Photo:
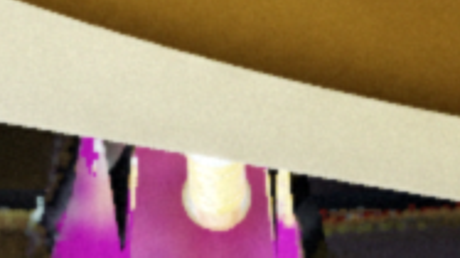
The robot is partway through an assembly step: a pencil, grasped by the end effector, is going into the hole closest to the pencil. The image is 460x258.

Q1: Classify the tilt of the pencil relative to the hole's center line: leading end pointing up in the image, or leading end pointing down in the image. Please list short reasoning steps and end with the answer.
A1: Leading end at (218, 214)
10 mm back along its center line: (216, 171)
If it were straight, that would be at (219, 196)
The difference has a component of 27.0 px up in the image
At about 7.35 px/mm, that's 27.0 / 7.35 = 3.7 mm
Its tail end leans asin(3.7 / 10) = 22° that way, so its leading end points down in the image
So: down

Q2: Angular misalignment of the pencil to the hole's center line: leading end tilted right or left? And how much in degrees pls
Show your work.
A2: Leading end at (218, 214)
10 mm back along its center line: (216, 171)
If it were straight, that would be at (219, 196)
The difference has a component of 2.2 px left
At about 7.38 px/mm, that's 2.2 / 7.38 = 0.3 mm
Its tail end leans asin(0.3 / 10) = 2° that way, so its leading end points right
So: right, 2 degrees

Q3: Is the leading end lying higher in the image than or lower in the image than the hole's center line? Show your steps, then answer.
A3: Leading end at (218, 214), hole at (216, 195)
Gap along the axis ≈ 1.7 mm
Pushed straight in, it lands at (218, 216)
Its miss has a component of 21.5 px down in the image
Scale that way ≈ 6.98 px/mm
Offset = 21.5 / 6.98 = 3.1 mm
So: lower

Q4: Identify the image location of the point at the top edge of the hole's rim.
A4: (216, 165)

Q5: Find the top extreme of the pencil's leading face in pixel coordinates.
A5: (218, 194)

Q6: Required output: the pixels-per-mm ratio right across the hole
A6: 6.9
